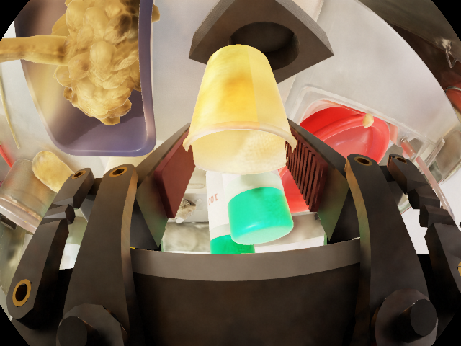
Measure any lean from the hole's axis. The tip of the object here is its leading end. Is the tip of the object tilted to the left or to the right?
The tip is tilted to the left.

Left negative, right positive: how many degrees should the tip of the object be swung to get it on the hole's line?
2°

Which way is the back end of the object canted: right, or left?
It's canted right.

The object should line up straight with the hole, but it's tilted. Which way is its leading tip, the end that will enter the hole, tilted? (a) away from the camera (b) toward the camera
a

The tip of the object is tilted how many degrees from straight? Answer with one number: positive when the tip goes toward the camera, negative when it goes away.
-10°

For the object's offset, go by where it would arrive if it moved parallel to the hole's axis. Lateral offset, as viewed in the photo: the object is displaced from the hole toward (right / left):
Left

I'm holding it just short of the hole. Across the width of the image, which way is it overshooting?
To the left.

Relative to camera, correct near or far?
Near

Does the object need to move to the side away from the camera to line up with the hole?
No

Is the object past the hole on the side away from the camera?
Yes
